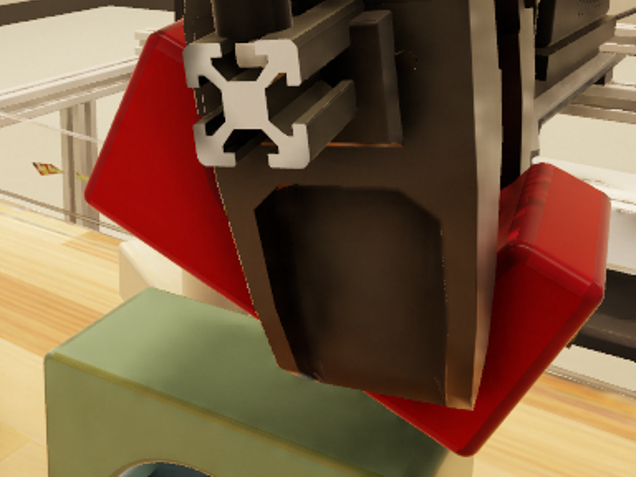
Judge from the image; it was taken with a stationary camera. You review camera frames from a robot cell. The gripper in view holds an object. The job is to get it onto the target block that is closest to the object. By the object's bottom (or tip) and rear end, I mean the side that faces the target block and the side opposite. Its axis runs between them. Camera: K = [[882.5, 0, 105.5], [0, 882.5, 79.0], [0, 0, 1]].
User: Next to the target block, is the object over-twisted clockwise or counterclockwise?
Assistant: counterclockwise

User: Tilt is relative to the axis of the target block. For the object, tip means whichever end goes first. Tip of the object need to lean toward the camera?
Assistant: Yes

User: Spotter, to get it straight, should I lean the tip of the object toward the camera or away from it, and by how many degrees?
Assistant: Toward the camera, 12°

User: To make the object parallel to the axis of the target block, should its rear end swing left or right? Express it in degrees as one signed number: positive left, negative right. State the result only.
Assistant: +23

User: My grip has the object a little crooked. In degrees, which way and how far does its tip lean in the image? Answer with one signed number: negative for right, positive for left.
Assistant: 23°

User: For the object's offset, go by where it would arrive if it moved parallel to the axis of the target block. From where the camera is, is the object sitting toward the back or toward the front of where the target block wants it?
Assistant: front

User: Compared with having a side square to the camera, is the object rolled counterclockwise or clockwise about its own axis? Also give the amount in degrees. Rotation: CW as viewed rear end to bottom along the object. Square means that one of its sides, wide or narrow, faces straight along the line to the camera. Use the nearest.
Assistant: 4° clockwise

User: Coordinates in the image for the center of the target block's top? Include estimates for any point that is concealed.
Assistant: (250, 365)

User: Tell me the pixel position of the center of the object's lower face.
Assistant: (291, 275)

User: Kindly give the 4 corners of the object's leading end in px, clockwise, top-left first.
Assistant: (75, 202), (167, 138), (500, 346), (468, 470)

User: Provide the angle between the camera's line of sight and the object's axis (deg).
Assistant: 57

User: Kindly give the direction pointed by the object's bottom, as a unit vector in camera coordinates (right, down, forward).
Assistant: [-0.32, 0.83, 0.45]

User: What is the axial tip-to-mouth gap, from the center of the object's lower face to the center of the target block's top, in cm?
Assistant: 1.72

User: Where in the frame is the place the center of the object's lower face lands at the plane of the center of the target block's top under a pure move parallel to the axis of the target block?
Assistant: (289, 382)
